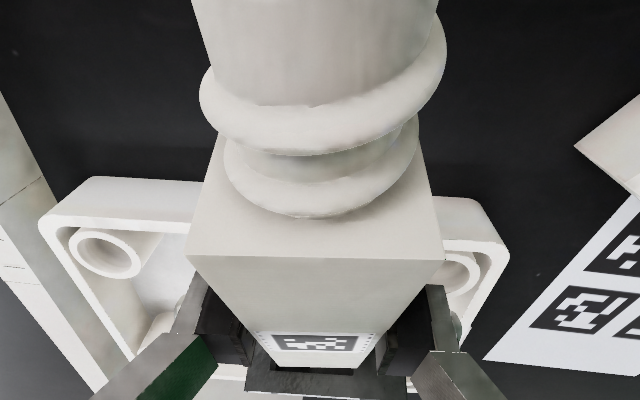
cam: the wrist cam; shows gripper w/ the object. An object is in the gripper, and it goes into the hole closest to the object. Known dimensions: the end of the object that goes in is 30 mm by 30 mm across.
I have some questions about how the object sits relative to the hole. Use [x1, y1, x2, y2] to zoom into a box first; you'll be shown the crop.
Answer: [220, 150, 470, 400]
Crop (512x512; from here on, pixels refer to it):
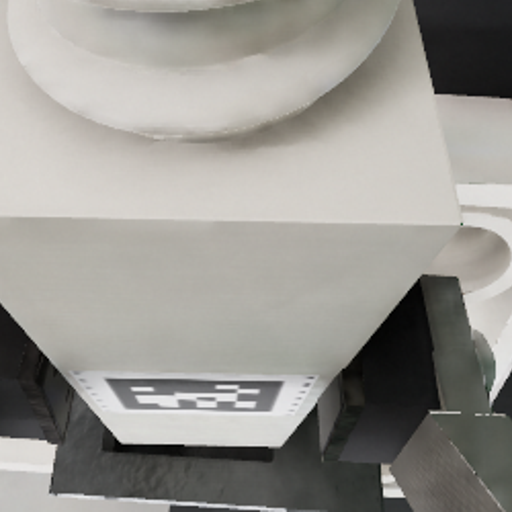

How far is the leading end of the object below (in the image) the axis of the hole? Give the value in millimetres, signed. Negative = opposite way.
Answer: -0.2

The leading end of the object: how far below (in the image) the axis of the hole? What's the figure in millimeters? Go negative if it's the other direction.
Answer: -0.2

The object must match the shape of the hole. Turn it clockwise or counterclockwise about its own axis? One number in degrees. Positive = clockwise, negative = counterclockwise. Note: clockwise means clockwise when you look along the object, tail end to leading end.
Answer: 2

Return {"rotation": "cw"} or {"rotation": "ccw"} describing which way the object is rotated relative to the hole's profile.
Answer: {"rotation": "ccw"}

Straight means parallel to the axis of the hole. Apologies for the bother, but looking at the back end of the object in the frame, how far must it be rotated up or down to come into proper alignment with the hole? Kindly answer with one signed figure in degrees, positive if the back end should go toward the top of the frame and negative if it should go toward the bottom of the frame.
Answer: -3°

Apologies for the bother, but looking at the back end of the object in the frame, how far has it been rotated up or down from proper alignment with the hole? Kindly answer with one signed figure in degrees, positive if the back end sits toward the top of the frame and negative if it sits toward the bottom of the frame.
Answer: +3°

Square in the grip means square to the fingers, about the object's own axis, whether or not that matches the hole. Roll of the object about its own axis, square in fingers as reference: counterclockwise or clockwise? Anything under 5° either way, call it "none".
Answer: none

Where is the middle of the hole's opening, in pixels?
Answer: x=192, y=364

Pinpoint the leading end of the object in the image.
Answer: x=202, y=359

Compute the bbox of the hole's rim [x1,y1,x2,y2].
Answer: [101, 279, 273, 462]

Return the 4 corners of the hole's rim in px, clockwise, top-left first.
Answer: x=122, y=279, x=273, y=288, x=273, y=462, x=101, y=451

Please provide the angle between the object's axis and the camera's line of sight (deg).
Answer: 13

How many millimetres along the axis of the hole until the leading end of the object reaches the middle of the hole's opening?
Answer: Unclear from nearly end-on: about 0 to 15 mm. A side view would settle it.

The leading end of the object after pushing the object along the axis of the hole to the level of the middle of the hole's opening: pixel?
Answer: x=202, y=363

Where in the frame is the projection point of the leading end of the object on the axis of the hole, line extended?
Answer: x=192, y=361

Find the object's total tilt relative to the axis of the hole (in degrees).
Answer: 3
